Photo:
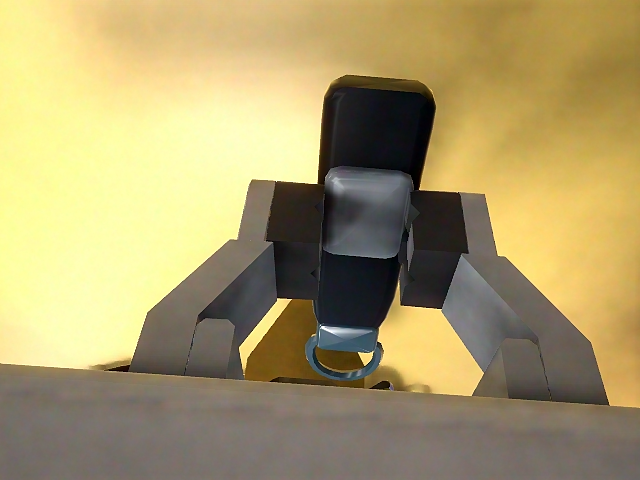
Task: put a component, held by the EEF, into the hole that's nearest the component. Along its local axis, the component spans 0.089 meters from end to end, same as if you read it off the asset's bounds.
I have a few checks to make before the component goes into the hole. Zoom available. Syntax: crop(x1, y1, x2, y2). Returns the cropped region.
crop(180, 140, 510, 470)
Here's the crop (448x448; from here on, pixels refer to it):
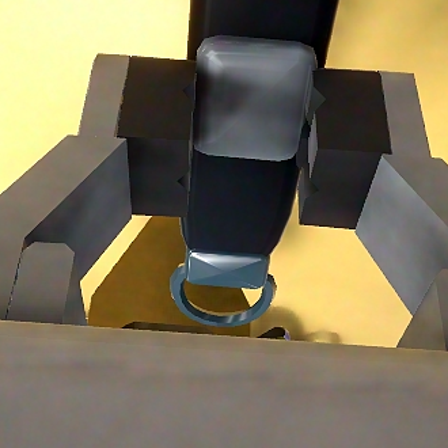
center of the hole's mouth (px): [167, 340]
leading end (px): [217, 323]
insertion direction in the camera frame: [-0.05, 0.73, 0.68]
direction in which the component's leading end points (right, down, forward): [-0.05, 0.74, 0.67]
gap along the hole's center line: 0.62 cm
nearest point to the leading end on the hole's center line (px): [168, 324]
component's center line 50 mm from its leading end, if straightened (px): [239, 151]
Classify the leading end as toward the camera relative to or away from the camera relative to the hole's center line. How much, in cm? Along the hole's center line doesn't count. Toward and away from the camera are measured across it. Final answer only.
away, 0.13 cm
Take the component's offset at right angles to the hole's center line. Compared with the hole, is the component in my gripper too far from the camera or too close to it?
It's too far from the camera.
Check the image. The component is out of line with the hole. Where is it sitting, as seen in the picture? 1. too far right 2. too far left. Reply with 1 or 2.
1
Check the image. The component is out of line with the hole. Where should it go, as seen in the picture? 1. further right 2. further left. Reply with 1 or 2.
2
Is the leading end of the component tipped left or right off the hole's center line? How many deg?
0°
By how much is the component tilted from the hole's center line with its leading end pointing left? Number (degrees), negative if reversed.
0
